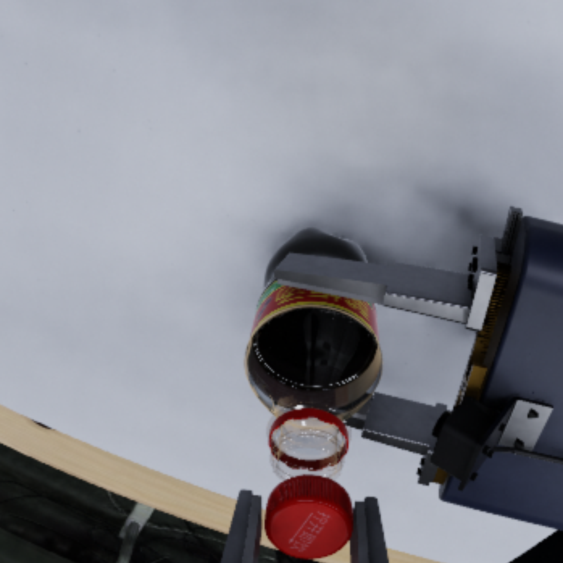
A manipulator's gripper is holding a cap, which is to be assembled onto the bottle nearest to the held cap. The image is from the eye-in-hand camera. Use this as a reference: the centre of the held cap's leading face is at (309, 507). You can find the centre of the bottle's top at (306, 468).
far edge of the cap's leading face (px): (307, 537)
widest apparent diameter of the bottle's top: 70 px
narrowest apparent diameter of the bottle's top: 44 px
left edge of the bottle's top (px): (271, 466)
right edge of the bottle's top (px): (342, 470)
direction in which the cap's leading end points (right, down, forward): [0.03, -0.42, 0.91]
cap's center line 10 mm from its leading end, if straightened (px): (308, 531)
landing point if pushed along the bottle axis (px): (311, 478)
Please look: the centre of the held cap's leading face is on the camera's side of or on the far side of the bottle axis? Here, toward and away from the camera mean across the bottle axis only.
far side
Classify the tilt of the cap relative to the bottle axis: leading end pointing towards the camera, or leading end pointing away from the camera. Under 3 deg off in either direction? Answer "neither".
away
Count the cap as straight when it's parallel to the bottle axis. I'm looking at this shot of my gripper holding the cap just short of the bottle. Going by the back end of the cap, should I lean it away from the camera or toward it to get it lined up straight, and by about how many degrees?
Away from the camera, 15°
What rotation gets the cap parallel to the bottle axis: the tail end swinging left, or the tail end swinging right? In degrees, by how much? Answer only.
left, 1 deg
